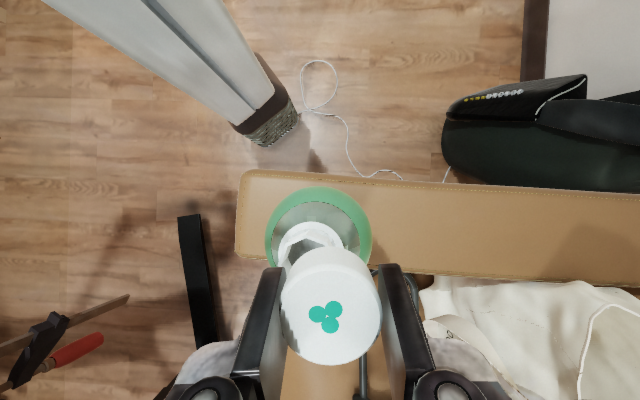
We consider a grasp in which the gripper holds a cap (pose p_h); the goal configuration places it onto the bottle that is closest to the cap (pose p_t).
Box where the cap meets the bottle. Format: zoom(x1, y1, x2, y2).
zoom(240, 190, 410, 360)
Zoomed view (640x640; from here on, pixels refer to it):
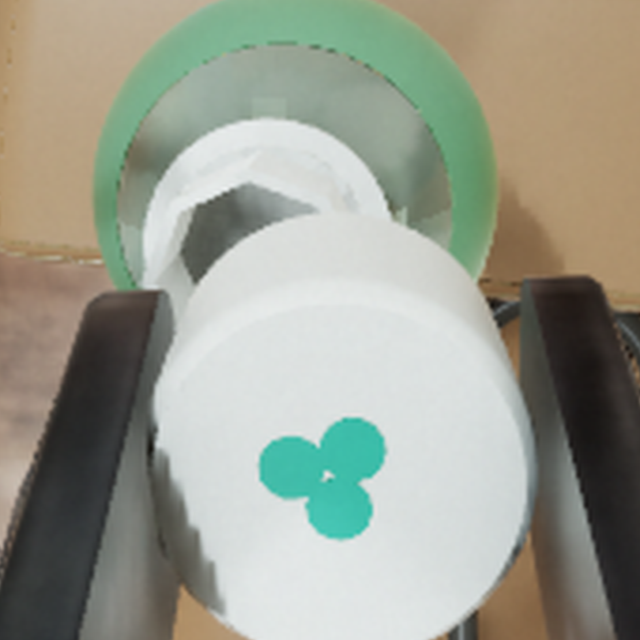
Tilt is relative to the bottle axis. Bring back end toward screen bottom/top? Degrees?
Toward screen top, 6°
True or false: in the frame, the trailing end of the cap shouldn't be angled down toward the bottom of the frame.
True
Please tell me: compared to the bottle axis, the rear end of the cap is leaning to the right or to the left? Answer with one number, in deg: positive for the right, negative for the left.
1
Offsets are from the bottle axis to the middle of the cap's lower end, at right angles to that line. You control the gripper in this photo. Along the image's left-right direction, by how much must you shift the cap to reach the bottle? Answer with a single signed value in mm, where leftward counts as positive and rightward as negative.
+10.0 mm
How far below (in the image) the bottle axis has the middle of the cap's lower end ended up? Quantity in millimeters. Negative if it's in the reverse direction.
3.3
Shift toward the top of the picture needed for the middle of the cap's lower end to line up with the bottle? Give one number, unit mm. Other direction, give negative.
3.3
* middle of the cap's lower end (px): [337, 373]
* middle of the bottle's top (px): [251, 279]
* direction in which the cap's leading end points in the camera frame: [0.03, -0.12, 0.99]
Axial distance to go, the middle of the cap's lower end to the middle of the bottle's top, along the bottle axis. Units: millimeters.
Can't tell exactly from nearly end-on: about 14 to 27 mm. A look from the side would settle it.
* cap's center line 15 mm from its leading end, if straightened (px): [333, 437]
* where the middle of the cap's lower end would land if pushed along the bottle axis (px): [341, 310]
